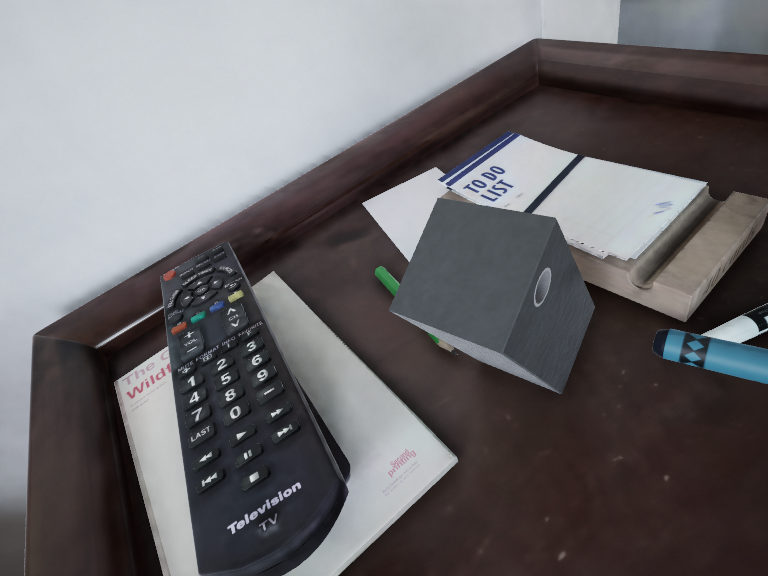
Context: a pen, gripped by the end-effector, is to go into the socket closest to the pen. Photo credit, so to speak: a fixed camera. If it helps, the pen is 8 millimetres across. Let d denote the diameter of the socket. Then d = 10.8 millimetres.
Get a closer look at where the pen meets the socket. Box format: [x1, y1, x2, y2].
[358, 70, 768, 480]
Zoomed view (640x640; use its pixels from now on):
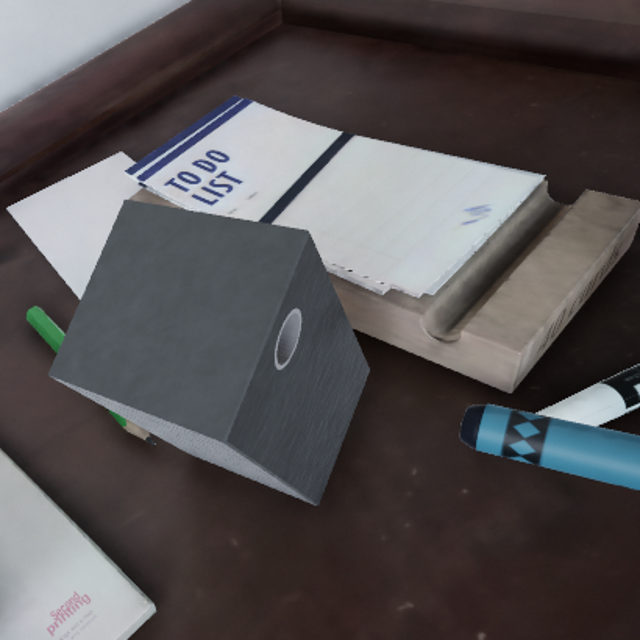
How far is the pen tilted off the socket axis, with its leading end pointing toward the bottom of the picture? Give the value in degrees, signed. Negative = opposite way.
+4
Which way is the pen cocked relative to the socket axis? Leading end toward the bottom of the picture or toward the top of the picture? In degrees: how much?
4° down
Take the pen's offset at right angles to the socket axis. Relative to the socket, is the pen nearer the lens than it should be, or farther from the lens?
Nearer
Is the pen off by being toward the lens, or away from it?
Toward the lens, 3.0 mm.
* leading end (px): [461, 422]
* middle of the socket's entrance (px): [288, 339]
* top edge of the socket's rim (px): [296, 313]
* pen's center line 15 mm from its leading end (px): [571, 447]
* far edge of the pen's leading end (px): [463, 422]
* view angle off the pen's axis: 84°
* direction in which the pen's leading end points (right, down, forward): [-0.76, -0.19, 0.62]
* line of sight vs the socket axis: 73°
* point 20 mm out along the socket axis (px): [395, 368]
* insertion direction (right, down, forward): [-0.76, -0.26, 0.59]
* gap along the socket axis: 32.7 mm
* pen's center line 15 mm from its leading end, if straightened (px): [569, 454]
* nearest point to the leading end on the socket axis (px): [474, 389]
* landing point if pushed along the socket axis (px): [274, 366]
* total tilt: 5°
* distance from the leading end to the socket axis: 6.7 mm
